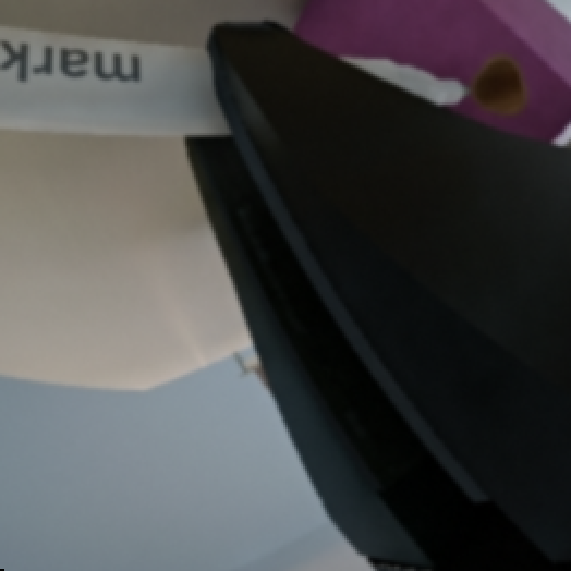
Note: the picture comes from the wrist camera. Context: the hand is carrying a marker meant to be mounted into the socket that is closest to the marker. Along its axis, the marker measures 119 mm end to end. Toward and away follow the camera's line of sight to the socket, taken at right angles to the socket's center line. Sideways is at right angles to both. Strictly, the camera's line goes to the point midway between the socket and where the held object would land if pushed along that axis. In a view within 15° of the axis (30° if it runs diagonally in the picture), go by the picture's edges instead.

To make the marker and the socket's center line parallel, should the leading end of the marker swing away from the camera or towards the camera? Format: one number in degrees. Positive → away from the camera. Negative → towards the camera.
7

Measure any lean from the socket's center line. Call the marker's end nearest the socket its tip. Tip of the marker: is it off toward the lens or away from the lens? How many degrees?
Toward the lens, 7°

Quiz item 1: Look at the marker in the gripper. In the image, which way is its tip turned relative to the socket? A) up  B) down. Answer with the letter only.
B

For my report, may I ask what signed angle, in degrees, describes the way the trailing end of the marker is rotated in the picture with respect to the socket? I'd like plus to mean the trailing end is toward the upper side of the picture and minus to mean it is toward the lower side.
+8°

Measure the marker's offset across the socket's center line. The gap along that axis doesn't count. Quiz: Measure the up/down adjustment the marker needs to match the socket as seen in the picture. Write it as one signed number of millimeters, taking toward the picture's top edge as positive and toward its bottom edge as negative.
-1.3 mm

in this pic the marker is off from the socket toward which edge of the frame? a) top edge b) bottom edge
a

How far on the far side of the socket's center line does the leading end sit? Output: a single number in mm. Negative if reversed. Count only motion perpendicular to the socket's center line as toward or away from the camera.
0.6

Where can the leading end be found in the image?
(468, 90)

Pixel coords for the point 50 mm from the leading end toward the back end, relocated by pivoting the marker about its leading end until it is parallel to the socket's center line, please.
(294, 134)
